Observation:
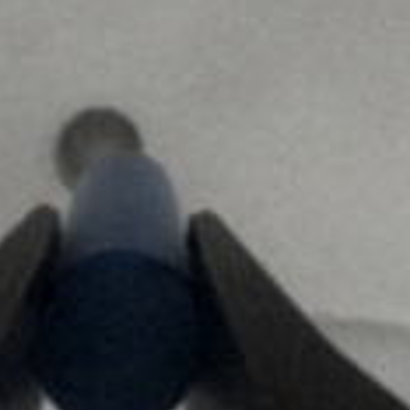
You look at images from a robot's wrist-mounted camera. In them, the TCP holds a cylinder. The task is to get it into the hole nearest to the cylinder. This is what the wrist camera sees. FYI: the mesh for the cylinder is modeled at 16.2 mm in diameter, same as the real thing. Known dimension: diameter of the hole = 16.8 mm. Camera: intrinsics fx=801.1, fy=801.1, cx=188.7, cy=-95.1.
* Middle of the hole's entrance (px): (98, 153)
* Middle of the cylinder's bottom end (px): (124, 204)
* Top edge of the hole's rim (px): (99, 107)
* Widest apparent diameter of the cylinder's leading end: 109 px
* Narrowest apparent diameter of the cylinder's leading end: 104 px
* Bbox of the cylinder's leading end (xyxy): [71, 151, 176, 259]
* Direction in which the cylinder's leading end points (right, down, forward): [-0.07, 0.12, 0.99]

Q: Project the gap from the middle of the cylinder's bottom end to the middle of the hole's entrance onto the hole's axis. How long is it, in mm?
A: Can't tell exactly when looking along the axis: about 22 to 39 mm. A side view would help.
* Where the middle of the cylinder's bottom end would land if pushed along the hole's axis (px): (124, 177)

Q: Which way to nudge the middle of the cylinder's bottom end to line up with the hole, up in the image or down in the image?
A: Up

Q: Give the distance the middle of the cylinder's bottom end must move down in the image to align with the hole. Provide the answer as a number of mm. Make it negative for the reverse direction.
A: -5

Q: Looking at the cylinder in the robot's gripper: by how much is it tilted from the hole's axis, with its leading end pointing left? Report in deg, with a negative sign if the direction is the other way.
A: -0.6

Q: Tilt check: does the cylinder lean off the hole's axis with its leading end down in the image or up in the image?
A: Up

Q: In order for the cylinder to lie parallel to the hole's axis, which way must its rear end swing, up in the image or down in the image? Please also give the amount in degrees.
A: Up, 4.1 deg
